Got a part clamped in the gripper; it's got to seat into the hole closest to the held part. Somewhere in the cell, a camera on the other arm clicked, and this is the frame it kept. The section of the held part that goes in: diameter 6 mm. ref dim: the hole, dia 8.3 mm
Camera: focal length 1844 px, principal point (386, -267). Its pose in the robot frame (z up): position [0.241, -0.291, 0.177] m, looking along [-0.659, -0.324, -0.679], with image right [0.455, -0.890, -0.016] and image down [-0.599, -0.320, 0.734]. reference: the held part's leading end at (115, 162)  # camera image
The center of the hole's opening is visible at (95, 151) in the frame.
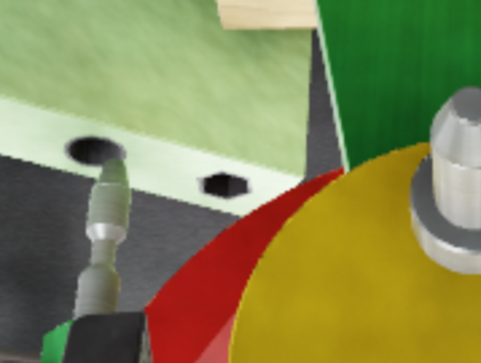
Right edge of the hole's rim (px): (122, 154)
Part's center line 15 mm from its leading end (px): (103, 253)
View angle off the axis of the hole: 61 deg
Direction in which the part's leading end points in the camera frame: [0.02, -0.74, 0.67]
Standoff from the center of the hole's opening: 1.8 mm
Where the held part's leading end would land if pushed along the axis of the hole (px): (116, 151)
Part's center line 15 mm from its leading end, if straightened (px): (103, 253)

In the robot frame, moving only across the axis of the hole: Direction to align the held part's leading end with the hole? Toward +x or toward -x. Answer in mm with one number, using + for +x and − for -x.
-1.7

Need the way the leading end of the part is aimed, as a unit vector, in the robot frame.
[0.01, 0.00, -1.00]

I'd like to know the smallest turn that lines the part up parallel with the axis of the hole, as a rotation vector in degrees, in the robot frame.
[0, 0, 0]

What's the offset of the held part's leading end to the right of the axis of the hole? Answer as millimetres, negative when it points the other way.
3.3

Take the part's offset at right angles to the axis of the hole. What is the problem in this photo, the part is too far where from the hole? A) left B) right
B

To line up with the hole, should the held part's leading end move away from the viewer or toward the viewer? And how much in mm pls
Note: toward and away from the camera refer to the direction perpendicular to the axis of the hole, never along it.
0.7 mm away

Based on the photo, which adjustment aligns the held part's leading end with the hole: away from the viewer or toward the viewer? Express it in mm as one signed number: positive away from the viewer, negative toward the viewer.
0.7

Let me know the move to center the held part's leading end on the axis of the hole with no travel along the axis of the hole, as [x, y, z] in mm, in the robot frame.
[-1.7, 2.9, 0.0]
